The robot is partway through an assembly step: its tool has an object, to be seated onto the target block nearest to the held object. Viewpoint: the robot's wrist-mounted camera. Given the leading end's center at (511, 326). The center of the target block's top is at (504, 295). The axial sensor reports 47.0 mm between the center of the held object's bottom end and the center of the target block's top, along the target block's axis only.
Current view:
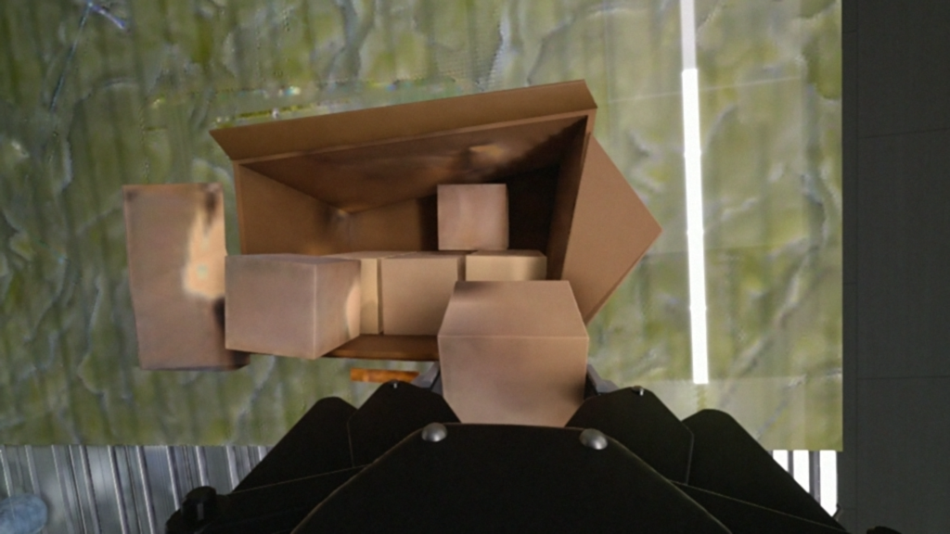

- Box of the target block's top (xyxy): [465, 255, 546, 337]
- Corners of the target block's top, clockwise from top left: (466, 255), (546, 256), (543, 337), (465, 333)
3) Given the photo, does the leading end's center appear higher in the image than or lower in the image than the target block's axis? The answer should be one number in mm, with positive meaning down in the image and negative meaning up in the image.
9.3
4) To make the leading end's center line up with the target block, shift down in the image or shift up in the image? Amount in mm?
9.3 mm up
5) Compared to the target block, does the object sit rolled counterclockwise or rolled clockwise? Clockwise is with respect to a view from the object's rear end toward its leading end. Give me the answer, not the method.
Counterclockwise
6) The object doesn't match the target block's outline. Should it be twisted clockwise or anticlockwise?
clockwise
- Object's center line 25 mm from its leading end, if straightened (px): (510, 339)
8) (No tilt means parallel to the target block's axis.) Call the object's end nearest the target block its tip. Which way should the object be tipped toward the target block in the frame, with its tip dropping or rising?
dropping
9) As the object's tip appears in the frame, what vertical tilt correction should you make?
Tip tilted down
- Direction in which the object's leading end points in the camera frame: [0.09, -0.38, 0.92]
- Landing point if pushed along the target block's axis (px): (512, 309)
